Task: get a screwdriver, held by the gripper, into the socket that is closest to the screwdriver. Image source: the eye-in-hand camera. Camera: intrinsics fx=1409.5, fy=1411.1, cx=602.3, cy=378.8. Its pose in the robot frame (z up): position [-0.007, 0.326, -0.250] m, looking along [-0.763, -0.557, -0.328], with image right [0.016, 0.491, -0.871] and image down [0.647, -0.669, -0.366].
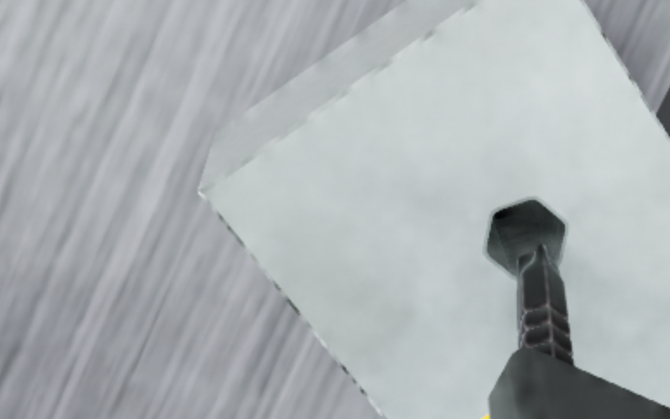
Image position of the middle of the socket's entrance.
(525, 238)
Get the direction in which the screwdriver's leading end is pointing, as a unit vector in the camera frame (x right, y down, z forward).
[-0.07, -0.41, 0.91]
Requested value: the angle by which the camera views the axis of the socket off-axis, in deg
19 degrees
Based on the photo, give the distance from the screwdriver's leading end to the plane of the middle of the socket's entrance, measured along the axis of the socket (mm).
13.3 mm
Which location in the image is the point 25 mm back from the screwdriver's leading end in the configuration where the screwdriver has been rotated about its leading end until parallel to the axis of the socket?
(565, 322)
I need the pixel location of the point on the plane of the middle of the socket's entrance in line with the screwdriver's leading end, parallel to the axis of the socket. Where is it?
(524, 221)
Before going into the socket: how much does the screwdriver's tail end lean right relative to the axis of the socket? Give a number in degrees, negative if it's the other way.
-6
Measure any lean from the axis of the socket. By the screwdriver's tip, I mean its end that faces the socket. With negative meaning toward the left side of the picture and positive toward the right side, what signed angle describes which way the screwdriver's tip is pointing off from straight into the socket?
+6°
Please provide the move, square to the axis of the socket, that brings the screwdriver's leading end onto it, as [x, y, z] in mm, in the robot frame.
[0.7, -2.1, -1.3]
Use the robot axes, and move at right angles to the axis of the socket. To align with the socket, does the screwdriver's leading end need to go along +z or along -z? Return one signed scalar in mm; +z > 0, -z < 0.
-1.3
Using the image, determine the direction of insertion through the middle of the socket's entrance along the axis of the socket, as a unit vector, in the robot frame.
[-0.95, -0.32, 0.00]
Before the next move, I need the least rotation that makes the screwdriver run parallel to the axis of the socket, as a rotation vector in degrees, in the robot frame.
[-2, 5, 3]
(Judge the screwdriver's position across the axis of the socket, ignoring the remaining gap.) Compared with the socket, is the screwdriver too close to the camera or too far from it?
Too close
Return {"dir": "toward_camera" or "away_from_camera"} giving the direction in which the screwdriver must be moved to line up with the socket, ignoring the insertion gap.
{"dir": "away_from_camera"}
